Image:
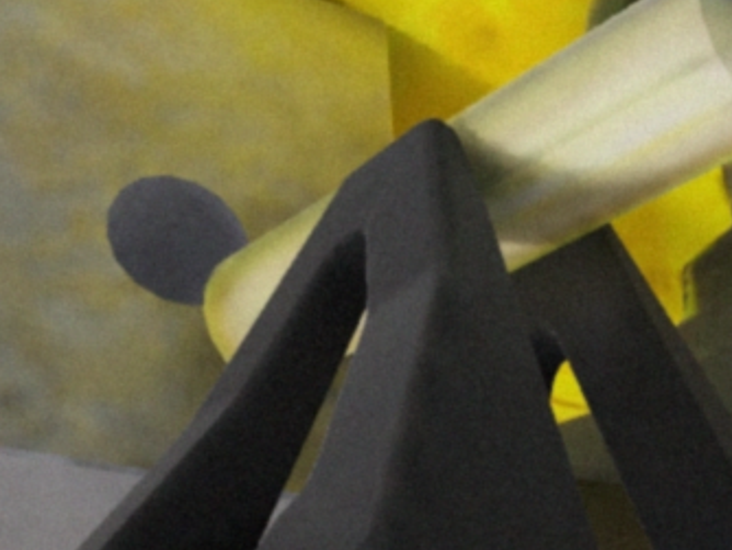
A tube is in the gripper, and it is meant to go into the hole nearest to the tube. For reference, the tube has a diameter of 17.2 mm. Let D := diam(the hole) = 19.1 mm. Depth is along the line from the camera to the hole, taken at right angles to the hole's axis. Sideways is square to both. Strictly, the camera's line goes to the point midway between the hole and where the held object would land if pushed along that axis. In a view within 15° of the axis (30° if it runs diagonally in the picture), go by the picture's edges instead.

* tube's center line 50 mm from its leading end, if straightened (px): [469, 84]
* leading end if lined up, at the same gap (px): [192, 222]
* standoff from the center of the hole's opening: 4.1 mm
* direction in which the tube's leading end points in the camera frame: [-0.68, 0.38, 0.62]
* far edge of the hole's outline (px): [218, 195]
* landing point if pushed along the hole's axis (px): [246, 335]
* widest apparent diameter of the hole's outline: 154 px
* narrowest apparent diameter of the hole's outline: 118 px
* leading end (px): [259, 319]
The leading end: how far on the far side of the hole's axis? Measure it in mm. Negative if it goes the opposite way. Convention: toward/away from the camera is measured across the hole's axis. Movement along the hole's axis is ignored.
-5.6
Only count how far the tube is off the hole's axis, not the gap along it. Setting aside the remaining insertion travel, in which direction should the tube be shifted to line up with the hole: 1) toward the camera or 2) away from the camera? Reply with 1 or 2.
2
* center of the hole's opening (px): [180, 238]
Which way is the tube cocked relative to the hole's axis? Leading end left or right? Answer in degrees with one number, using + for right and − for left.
-13
